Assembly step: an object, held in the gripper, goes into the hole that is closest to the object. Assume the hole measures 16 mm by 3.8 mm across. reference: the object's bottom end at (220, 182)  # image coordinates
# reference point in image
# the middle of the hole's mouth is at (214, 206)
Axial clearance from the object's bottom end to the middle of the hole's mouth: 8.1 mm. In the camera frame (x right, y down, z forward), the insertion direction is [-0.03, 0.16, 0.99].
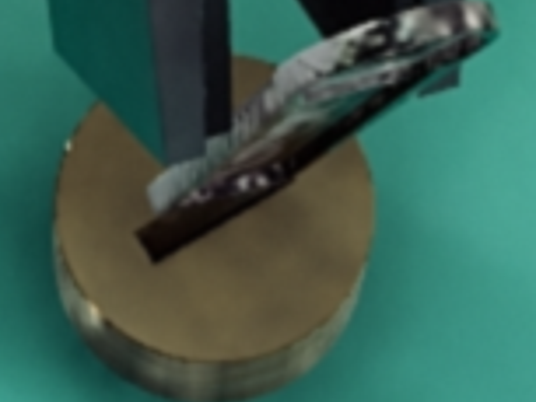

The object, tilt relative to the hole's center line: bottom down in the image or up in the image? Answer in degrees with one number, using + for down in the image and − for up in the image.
1

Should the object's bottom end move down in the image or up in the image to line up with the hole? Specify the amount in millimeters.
0.4 mm down

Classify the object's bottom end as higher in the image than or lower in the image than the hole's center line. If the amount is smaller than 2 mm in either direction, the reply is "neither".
neither

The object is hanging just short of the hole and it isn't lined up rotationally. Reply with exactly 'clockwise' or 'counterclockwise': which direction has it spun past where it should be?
clockwise

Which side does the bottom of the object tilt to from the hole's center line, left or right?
left

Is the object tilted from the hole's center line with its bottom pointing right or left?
left
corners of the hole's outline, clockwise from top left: (133, 232), (275, 148), (296, 180), (154, 265)
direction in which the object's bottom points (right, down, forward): [-0.32, 0.18, 0.93]
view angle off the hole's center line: 13°
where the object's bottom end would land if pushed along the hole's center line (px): (218, 202)
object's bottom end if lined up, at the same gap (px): (217, 187)
